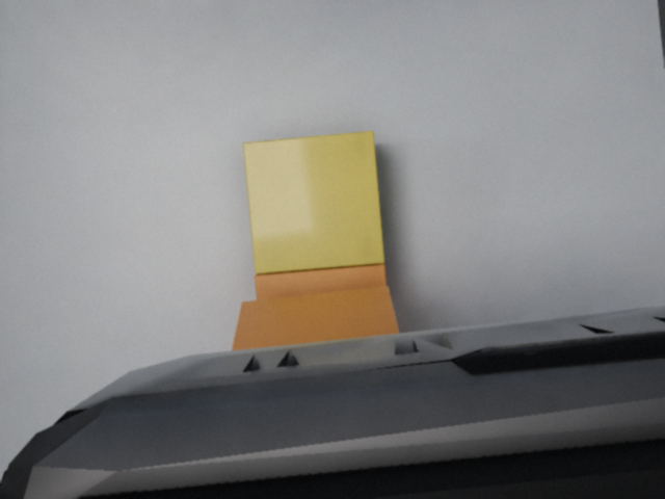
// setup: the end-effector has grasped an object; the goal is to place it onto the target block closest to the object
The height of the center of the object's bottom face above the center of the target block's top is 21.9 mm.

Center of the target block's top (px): (325, 335)
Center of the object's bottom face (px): (323, 359)
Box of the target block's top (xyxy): [253, 263, 396, 405]
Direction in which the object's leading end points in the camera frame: [-0.02, -0.33, 0.94]
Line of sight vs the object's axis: 27°
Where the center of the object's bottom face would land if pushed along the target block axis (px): (326, 345)
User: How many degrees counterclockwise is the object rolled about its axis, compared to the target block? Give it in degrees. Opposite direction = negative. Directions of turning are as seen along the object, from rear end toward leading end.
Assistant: 1
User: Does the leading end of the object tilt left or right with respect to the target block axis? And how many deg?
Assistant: Left, 3°
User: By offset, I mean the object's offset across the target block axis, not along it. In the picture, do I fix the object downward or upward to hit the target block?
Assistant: Fix it upward in the picture.
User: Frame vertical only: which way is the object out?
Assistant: Toward the bottom
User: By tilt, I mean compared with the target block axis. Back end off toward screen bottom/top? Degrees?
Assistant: Toward screen bottom, 16°
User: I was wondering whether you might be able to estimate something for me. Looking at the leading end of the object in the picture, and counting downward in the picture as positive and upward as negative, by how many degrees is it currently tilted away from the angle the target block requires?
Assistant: -16°
